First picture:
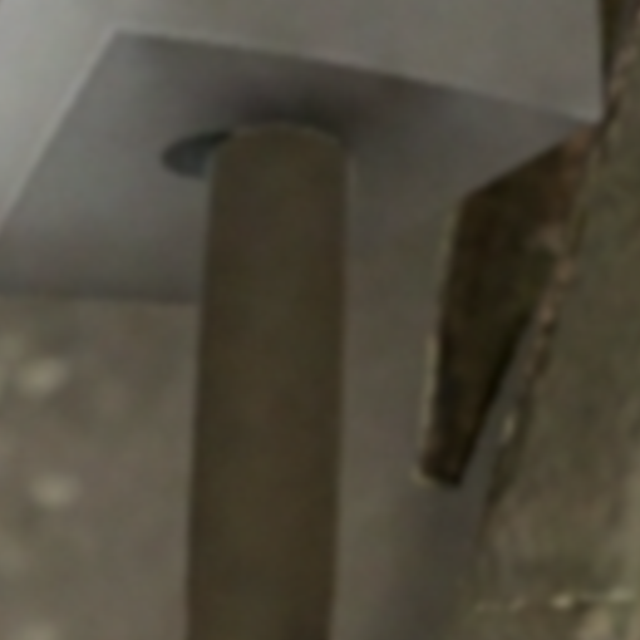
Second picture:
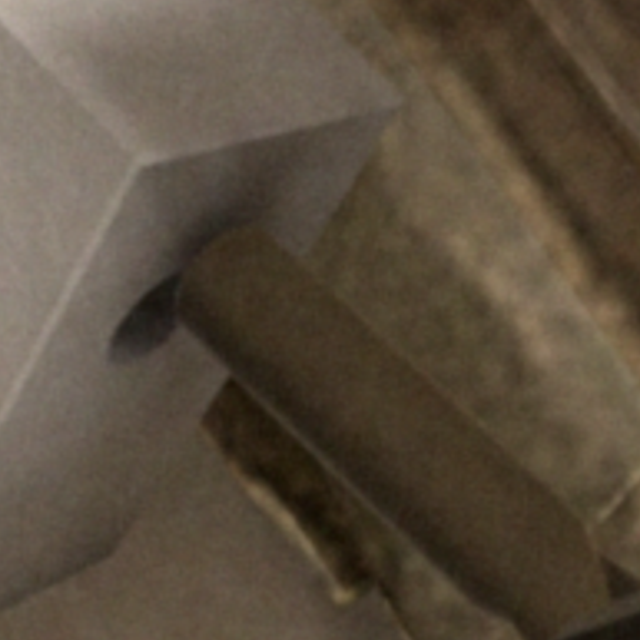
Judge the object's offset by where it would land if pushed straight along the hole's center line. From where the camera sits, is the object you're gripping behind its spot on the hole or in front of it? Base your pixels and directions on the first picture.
In front
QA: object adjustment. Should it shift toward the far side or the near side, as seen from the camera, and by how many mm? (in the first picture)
Far side, 5.4 mm
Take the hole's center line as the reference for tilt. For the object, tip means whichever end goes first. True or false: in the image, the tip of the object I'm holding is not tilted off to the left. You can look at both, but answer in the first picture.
True
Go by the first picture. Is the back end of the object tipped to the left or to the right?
left
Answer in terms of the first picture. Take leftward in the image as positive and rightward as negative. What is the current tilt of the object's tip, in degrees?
-2°
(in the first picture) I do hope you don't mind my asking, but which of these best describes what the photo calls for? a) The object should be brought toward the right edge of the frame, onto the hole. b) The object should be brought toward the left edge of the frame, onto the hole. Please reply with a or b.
b
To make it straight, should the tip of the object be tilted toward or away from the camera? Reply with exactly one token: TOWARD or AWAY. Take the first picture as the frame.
TOWARD
